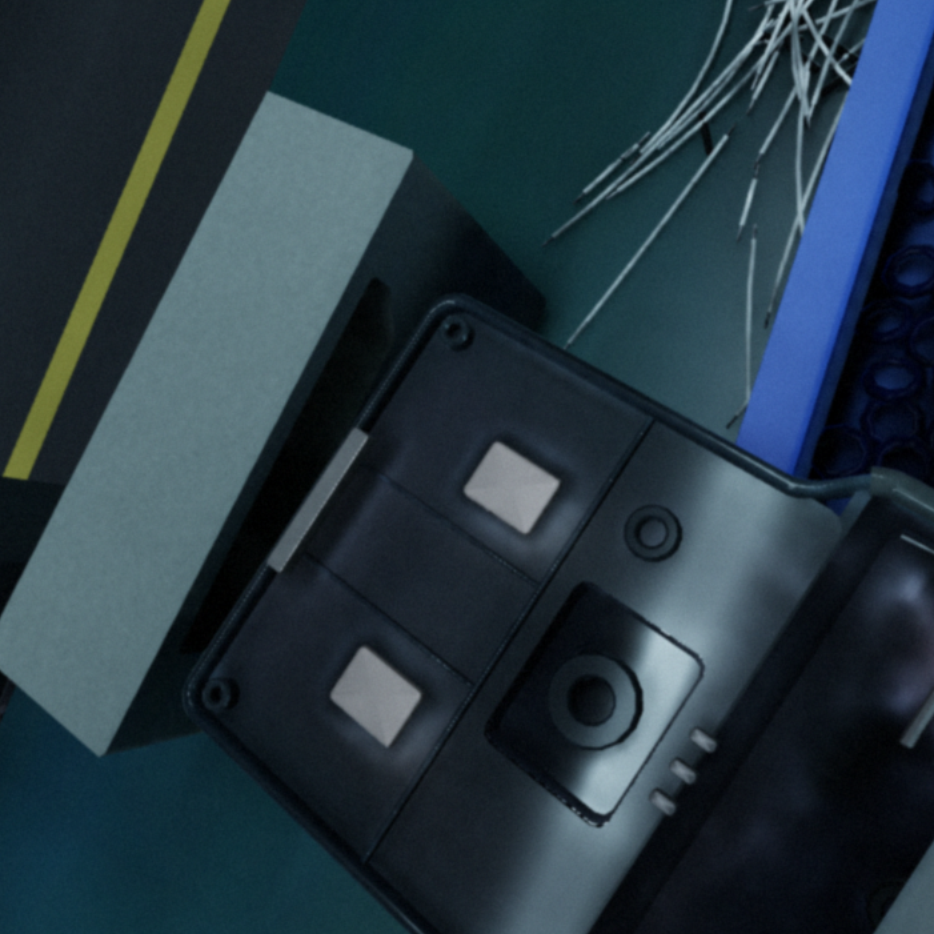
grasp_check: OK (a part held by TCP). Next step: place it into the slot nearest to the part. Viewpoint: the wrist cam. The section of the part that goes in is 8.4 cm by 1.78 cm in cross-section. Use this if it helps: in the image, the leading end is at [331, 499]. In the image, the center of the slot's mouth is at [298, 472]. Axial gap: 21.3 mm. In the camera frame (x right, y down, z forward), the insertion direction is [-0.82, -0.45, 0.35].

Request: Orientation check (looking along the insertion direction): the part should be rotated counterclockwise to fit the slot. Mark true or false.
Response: True

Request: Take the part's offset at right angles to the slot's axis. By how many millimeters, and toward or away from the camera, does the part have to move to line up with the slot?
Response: 19.8 mm away from the camera.

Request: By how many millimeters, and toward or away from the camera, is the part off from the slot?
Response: 19.8 mm toward the camera.

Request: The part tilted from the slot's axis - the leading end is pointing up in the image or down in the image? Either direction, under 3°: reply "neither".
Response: Up

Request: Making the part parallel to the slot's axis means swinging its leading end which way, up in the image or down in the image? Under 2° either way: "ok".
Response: Down
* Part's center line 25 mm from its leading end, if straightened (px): [444, 569]
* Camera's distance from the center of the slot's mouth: 18.0 cm

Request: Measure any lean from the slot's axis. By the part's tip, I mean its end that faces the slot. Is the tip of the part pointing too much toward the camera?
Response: No

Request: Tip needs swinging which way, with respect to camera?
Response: Toward the camera.
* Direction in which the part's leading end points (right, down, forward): [-0.77, -0.50, 0.38]
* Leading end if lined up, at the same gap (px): [377, 521]
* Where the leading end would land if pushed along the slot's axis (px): [245, 446]
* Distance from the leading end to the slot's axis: 19.8 mm
